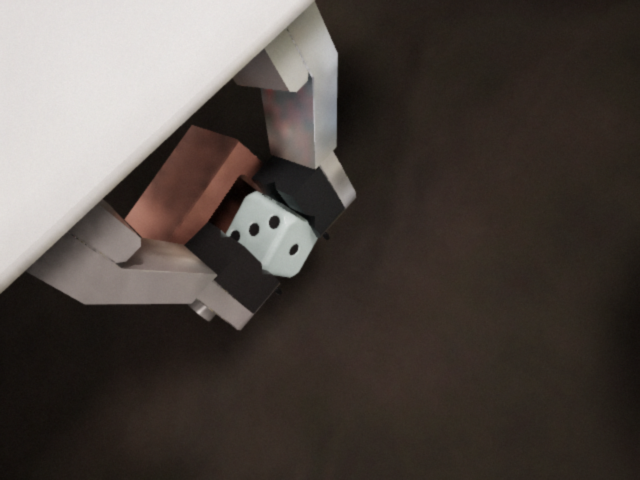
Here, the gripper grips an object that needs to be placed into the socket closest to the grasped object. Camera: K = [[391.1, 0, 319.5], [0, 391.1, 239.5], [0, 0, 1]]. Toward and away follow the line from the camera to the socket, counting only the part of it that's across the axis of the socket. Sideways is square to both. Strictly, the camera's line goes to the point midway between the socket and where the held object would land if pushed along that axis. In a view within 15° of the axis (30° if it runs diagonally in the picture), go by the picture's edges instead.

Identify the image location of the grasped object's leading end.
(253, 221)
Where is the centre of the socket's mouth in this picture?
(245, 214)
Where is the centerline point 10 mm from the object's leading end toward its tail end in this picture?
(278, 239)
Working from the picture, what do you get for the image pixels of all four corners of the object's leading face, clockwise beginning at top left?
(247, 186), (284, 202), (258, 251), (218, 242)
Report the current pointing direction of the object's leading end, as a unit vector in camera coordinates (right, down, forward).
[-0.72, -0.47, 0.50]
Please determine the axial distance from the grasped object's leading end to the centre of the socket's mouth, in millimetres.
5.0
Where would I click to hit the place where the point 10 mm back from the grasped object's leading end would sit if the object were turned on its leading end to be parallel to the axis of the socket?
(274, 233)
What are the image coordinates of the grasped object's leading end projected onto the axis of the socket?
(255, 219)
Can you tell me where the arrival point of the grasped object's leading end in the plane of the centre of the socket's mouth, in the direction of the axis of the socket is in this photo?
(243, 215)
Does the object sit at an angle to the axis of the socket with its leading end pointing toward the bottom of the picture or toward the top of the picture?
up
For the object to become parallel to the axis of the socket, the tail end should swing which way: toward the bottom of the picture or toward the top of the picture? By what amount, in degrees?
4.1° up
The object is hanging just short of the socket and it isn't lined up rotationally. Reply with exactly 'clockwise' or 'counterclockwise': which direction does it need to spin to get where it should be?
clockwise
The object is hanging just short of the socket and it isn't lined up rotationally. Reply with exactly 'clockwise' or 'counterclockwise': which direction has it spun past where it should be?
counterclockwise
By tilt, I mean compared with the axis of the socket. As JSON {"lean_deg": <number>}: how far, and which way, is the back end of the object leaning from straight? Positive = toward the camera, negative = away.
{"lean_deg": -13.7}
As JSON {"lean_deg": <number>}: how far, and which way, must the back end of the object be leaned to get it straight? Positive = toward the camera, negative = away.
{"lean_deg": 13.7}
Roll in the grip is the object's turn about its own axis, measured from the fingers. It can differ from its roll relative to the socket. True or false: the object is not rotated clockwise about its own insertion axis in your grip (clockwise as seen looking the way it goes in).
True
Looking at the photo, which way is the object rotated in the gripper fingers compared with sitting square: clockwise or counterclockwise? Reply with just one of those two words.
counterclockwise
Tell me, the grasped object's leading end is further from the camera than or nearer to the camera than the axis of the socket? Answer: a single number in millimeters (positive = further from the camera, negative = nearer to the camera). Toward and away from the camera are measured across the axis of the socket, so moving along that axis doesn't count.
-0.2
